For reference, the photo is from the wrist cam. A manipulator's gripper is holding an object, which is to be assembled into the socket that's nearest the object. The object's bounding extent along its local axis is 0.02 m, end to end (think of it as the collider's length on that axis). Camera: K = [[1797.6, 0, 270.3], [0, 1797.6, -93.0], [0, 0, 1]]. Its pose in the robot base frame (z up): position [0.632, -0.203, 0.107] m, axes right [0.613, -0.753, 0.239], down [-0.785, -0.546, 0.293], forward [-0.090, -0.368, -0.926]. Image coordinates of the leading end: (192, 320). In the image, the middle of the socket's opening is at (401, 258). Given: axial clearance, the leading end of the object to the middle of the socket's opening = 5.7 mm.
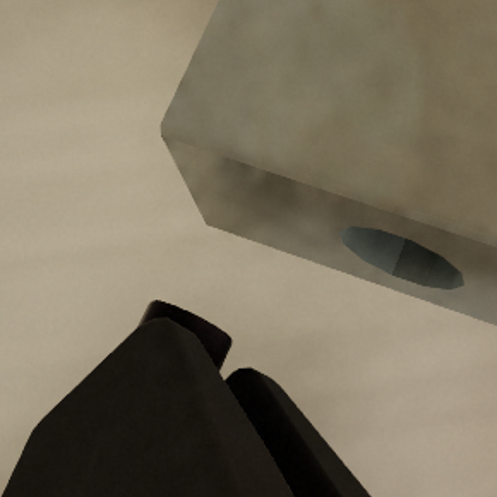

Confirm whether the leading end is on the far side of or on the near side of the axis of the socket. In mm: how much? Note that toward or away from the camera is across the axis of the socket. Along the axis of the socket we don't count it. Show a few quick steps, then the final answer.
Leading end at (192, 320), socket at (401, 258)
Gap along the axis ≈ 5.7 mm
Pushed straight in, it lands at (223, 248)
Its miss has a component of 61.9 px to the far side
Scale that way ≈ 4.06 px/mm
Offset = 61.9 / 4.06 = 15.2 mm
=> 15.2 mm to the far side
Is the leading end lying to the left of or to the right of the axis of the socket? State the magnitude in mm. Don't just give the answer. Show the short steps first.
Leading end at (192, 320), socket at (401, 258)
Gap along the axis ≈ 5.7 mm
Pushed straight in, it lands at (223, 248)
Its miss has a component of 167.7 px left
Scale that way ≈ 14.59 px/mm
Offset = 167.7 / 14.59 = 11.5 mm
=> 11.5 mm left
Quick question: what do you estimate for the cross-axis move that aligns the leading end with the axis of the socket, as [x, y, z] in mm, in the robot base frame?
[10.3, -2.4, 15.9]
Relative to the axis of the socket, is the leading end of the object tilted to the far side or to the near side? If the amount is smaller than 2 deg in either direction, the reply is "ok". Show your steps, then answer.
Leading end at (192, 320)
10 mm back along its center line: (129, 451)
If it were straight, that would be at (134, 452)
The difference has a component of 1.8 px to the far side
At about 2.3 px/mm, that's 1.8 / 2.3 = 0.8 mm
Its rear end leans asin(0.8 / 10) = 5° that way, so its leading end points to the near side
=> Near side
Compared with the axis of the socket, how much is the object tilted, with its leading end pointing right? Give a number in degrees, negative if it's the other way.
2
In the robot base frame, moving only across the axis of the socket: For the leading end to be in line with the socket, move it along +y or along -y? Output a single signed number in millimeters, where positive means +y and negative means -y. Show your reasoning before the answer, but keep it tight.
Move right ≈ 11.5 mm, along [0.27, -0.87, 0.42]
Move to the far side ≈ -15.3 mm, along [-0.47, -0.50, -0.73]
y: 11.5 × -0.87 + -15.3 × -0.5 = -2.4 mm
=> -2.4
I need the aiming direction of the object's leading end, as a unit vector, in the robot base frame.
[0.88, 0.01, -0.47]
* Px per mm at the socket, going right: 15.6
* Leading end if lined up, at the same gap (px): (370, 339)
